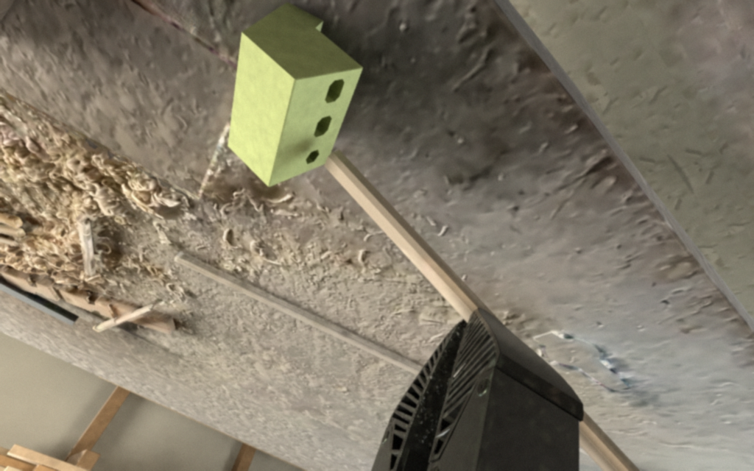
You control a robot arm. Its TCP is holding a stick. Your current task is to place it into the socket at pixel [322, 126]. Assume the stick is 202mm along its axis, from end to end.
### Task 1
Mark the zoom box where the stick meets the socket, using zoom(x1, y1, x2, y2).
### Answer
zoom(280, 80, 410, 210)
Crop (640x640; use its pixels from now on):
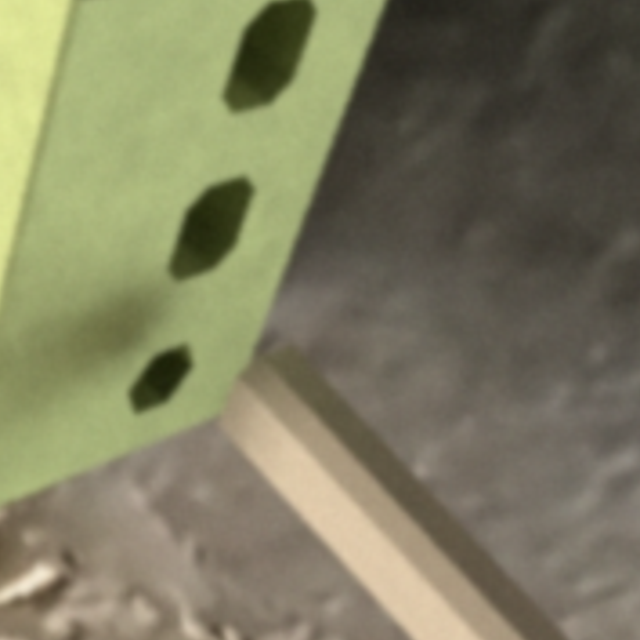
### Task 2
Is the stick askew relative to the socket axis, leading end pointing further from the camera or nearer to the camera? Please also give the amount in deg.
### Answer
Further, 2 deg
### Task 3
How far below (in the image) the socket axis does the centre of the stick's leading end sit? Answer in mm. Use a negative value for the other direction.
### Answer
+8.2
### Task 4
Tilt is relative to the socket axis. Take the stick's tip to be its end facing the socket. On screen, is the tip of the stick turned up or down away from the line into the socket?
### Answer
up
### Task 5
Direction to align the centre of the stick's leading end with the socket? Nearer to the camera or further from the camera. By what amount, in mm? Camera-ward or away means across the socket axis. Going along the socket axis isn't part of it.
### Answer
Nearer, 3.5 mm
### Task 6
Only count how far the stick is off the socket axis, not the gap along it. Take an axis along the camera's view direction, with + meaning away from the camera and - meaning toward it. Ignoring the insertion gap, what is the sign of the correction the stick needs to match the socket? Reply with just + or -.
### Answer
-
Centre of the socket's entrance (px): (211, 229)
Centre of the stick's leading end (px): (259, 389)
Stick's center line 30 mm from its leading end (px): (458, 605)
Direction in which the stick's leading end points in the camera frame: [-0.65, -0.72, 0.24]
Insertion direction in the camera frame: [-0.71, -0.68, 0.21]
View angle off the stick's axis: 63 deg
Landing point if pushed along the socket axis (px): (169, 305)
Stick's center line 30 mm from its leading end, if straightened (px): (476, 592)
